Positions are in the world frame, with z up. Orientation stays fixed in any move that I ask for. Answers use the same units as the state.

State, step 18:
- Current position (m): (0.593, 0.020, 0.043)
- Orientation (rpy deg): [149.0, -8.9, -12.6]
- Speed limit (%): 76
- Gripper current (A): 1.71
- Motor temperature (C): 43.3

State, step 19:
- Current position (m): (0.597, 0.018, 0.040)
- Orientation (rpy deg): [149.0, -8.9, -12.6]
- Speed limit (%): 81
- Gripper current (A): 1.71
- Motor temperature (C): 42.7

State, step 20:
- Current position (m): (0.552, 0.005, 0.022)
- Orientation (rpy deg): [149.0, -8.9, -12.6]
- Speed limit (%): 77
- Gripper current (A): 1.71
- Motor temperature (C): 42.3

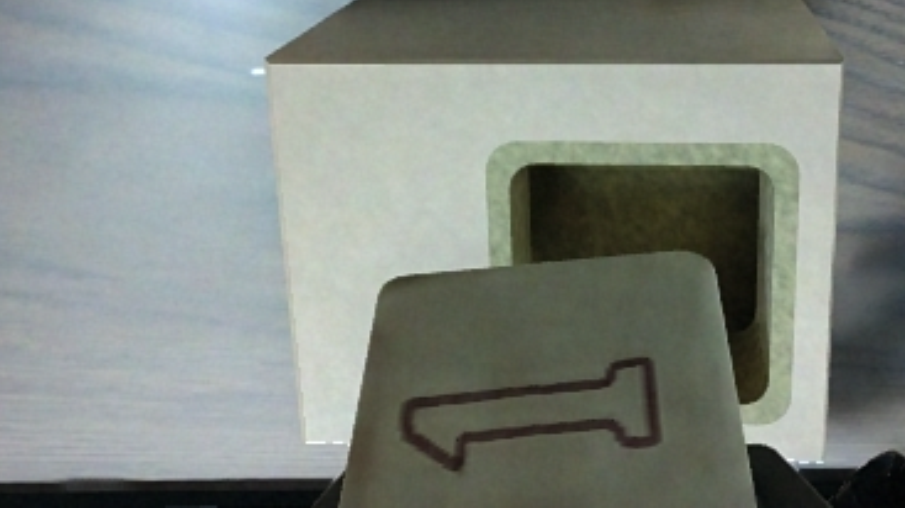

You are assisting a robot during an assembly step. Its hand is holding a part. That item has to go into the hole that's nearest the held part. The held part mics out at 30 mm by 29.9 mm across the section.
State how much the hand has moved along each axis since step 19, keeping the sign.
(-0.045, -0.013, -0.018)

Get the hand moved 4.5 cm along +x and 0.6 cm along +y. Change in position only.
(0.045, 0.006, 0.000)
